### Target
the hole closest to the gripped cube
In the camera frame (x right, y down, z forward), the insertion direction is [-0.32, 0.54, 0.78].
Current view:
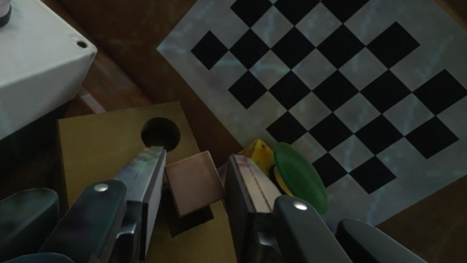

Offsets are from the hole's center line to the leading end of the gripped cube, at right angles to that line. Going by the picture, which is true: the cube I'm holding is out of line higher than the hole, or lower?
higher
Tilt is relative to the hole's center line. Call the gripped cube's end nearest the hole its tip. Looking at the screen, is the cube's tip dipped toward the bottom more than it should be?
No
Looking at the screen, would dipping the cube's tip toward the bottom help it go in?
Yes
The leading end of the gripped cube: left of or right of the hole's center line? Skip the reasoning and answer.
right
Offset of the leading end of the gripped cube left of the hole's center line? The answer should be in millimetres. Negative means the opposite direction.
-1.8
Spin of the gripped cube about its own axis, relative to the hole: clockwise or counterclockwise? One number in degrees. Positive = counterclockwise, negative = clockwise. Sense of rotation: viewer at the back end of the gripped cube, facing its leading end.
0
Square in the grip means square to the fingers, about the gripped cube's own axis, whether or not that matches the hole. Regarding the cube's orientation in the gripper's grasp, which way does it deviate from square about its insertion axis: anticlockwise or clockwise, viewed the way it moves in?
Anticlockwise
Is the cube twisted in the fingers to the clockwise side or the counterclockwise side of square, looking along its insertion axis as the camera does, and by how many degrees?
the counterclockwise side, 26 degrees
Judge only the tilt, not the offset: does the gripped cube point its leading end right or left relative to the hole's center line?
right
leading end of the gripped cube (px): [191, 187]
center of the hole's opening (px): [185, 203]
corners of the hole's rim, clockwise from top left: [156, 188], [197, 174], [214, 218], [171, 238]
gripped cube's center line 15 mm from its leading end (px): [194, 183]
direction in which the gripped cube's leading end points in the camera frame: [-0.09, 0.45, 0.89]
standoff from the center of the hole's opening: 3.9 mm
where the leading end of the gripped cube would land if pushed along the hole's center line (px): [189, 189]
